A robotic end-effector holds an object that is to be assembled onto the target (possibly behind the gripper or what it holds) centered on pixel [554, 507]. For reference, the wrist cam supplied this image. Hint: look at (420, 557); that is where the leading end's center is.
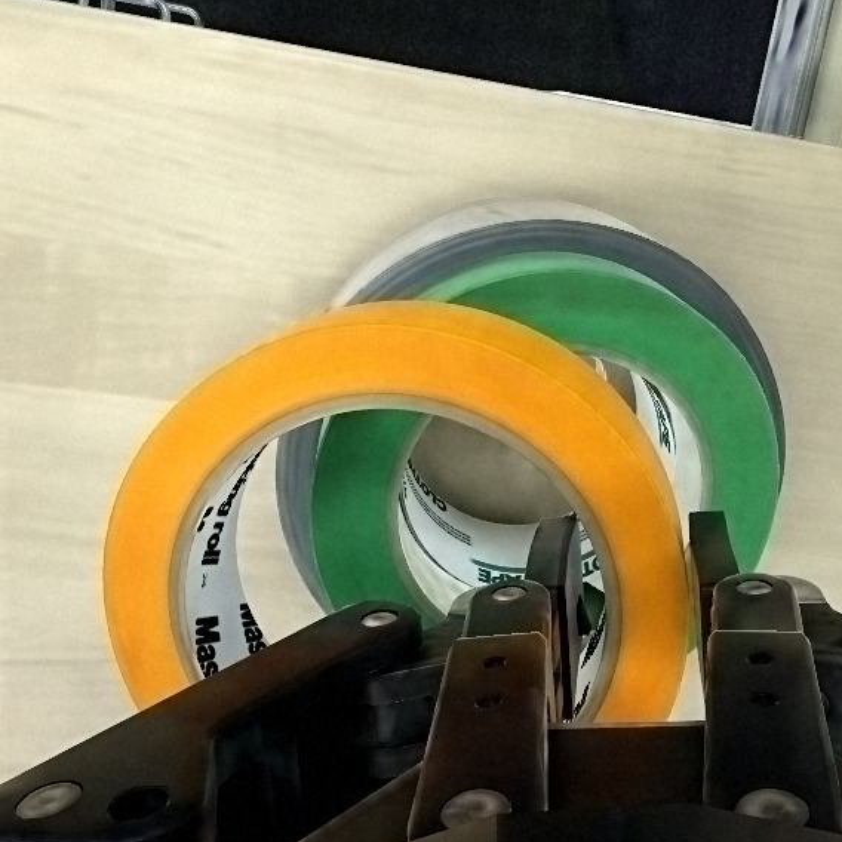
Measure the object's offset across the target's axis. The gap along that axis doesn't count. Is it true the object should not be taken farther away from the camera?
No
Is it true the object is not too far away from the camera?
Yes
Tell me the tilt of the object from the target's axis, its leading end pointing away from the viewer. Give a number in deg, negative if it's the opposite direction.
4
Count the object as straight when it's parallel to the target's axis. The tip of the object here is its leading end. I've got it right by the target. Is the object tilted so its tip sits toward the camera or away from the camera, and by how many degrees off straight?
Tip away from the camera, 4°
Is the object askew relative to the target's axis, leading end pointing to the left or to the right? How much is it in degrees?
Right, 12°
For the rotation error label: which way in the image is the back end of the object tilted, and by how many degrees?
Left, 12°
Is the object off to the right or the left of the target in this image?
The left
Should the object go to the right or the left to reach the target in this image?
The right
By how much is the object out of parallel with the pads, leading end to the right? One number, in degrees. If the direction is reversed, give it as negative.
0
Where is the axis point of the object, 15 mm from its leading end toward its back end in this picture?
(403, 593)
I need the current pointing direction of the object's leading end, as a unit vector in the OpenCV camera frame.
[0.06, -0.21, 0.98]
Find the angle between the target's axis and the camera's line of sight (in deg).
26°
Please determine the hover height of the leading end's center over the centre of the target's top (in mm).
33.8 mm
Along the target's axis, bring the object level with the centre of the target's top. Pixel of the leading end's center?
(418, 489)
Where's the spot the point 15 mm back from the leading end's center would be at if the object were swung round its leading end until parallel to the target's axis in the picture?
(421, 596)
